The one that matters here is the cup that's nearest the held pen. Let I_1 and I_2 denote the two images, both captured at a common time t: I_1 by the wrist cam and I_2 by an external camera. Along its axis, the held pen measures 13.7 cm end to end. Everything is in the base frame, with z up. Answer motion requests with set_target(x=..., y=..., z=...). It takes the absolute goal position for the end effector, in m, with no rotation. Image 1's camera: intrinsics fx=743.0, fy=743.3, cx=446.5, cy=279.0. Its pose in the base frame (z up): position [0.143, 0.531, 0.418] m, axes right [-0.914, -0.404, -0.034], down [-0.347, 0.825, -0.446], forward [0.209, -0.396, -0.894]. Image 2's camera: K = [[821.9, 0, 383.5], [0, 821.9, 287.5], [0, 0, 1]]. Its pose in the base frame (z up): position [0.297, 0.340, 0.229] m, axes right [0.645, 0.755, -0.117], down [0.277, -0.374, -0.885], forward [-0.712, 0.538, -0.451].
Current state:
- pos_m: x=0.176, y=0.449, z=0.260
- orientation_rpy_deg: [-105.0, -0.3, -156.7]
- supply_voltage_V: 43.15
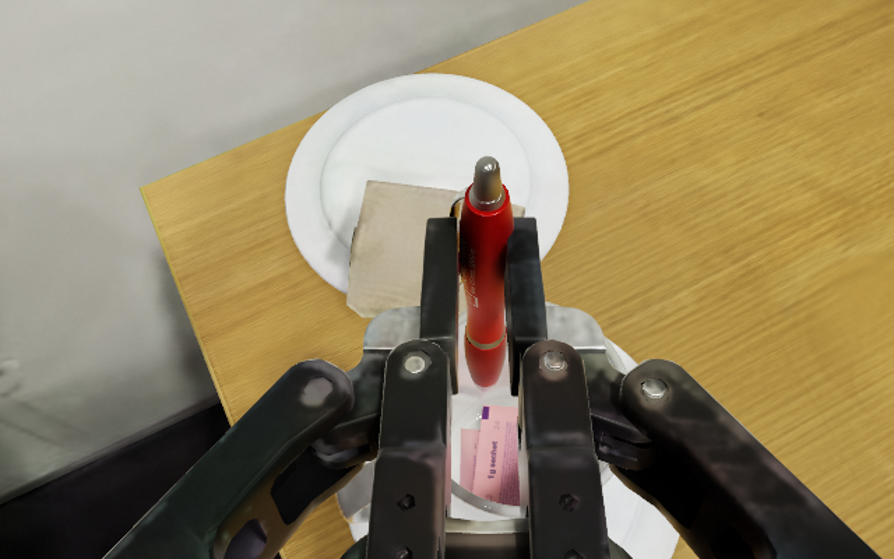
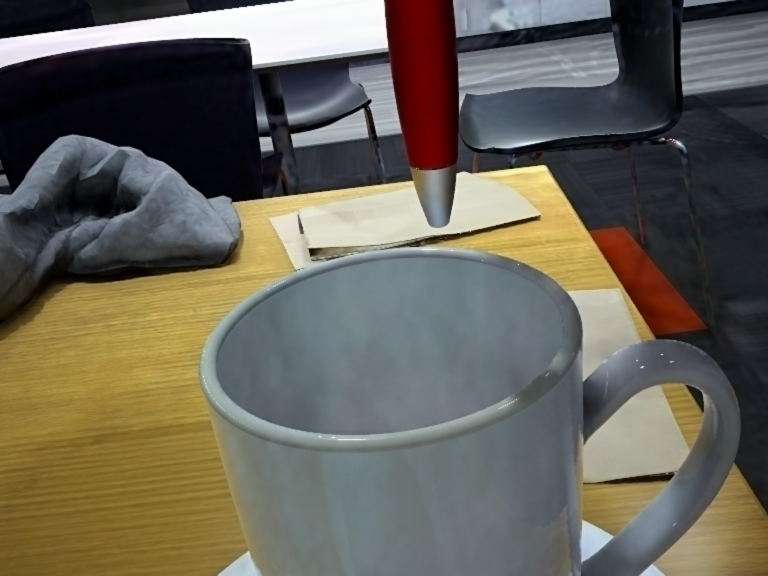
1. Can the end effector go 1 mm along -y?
set_target(x=0.176, y=0.448, z=0.260)

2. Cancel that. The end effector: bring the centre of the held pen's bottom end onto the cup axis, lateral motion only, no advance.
set_target(x=0.164, y=0.440, z=0.260)

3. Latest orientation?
[-105.0, -0.3, -156.7]
